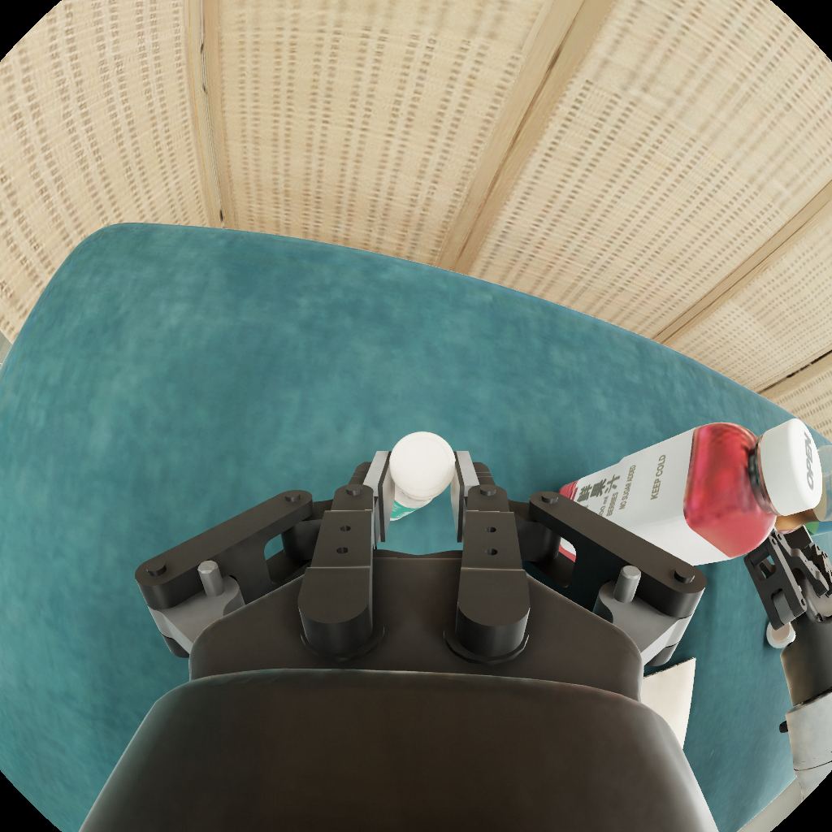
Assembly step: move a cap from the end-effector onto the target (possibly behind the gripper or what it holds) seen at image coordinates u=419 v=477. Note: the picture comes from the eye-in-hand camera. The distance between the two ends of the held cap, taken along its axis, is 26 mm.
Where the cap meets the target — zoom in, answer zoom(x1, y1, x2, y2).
zoom(380, 420, 480, 520)
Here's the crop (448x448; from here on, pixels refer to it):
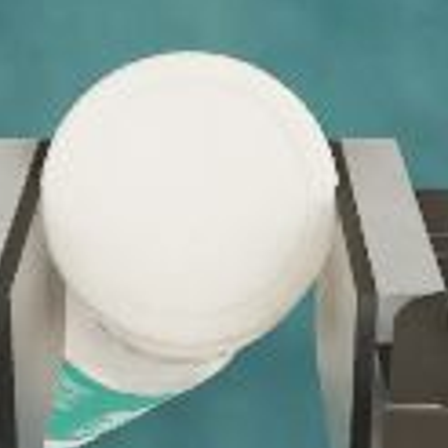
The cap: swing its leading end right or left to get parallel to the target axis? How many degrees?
left, 14°
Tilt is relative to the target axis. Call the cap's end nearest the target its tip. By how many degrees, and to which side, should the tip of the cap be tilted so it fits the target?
14° to the left
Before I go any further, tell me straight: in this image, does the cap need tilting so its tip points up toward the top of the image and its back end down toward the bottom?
No
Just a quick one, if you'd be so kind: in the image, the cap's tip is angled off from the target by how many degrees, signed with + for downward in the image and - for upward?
-7°
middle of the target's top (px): [178, 257]
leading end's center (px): [188, 231]
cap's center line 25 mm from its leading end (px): [189, 198]
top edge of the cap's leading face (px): [188, 106]
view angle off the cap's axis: 6°
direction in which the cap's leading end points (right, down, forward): [0.02, 0.26, 0.97]
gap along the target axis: 0.38 cm
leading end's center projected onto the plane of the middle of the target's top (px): [179, 239]
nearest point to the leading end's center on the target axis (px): [186, 249]
